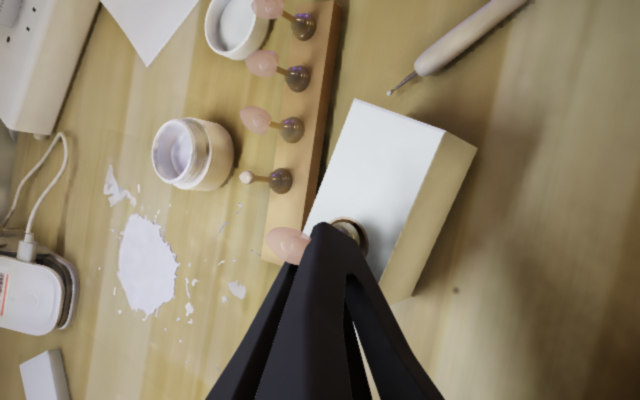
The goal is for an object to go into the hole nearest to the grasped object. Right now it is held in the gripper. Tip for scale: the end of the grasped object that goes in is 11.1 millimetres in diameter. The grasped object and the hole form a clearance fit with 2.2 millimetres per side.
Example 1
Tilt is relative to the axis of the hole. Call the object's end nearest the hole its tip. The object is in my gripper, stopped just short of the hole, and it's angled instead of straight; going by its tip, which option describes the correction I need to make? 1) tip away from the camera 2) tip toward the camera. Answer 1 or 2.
1

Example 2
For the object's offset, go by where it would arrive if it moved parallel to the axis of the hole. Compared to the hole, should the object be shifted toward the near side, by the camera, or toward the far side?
Toward the far side, 4 mm.

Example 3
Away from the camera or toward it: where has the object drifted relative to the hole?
Toward it

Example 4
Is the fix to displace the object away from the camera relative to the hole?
Yes

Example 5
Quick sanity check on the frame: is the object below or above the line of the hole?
Above

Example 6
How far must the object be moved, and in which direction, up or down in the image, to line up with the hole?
1 mm down

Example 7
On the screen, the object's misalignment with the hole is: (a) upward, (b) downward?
(a) upward
